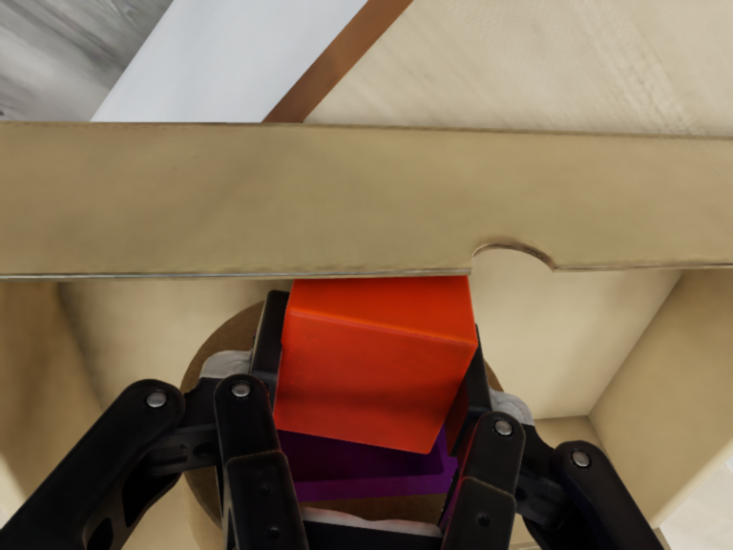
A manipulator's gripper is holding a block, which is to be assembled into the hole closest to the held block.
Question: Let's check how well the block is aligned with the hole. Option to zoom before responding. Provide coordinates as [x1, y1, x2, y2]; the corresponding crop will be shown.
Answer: [170, 170, 550, 550]
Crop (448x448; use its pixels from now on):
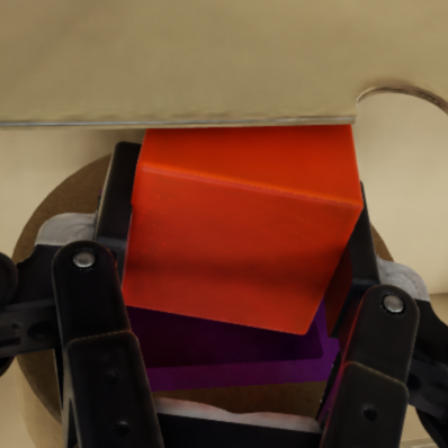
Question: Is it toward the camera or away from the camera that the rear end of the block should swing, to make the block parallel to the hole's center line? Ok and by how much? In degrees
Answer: Toward, 5 deg
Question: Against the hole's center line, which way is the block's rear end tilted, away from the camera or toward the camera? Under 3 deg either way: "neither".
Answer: Away
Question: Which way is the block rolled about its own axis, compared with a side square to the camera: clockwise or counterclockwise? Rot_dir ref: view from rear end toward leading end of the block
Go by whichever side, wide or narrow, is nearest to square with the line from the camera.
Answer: Counterclockwise
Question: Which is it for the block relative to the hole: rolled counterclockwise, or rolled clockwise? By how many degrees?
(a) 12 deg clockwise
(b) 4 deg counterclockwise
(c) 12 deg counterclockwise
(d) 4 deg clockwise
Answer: a
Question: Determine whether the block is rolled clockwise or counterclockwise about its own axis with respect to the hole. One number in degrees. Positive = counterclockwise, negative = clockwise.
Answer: -12
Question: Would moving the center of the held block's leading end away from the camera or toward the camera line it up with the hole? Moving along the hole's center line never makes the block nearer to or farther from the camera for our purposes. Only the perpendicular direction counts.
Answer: Toward
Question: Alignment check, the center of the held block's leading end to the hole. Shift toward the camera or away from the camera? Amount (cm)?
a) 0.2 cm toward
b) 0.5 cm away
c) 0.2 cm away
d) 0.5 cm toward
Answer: d
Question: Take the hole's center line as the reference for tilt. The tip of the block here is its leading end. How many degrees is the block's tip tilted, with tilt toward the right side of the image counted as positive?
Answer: -2°
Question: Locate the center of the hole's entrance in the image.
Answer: (213, 274)
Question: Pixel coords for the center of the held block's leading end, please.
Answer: (218, 248)
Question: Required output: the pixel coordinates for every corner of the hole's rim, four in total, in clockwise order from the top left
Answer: (118, 202), (285, 201), (324, 358), (121, 369)
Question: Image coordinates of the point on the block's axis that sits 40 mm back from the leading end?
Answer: (246, 145)
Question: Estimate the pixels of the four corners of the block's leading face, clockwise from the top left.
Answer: (145, 173), (300, 202), (306, 338), (114, 306)
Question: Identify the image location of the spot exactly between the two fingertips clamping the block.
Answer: (234, 178)
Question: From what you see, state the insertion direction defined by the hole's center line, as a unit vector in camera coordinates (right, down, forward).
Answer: [-0.15, 0.73, 0.66]
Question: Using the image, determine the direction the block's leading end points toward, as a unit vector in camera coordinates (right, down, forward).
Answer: [-0.19, 0.78, 0.60]
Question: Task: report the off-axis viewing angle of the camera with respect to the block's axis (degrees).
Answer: 43 deg
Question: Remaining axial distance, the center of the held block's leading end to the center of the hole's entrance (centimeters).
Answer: 0.5 cm
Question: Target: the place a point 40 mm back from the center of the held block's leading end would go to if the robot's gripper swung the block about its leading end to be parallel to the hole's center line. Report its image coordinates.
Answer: (240, 153)
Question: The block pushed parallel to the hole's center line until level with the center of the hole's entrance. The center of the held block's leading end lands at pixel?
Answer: (216, 259)
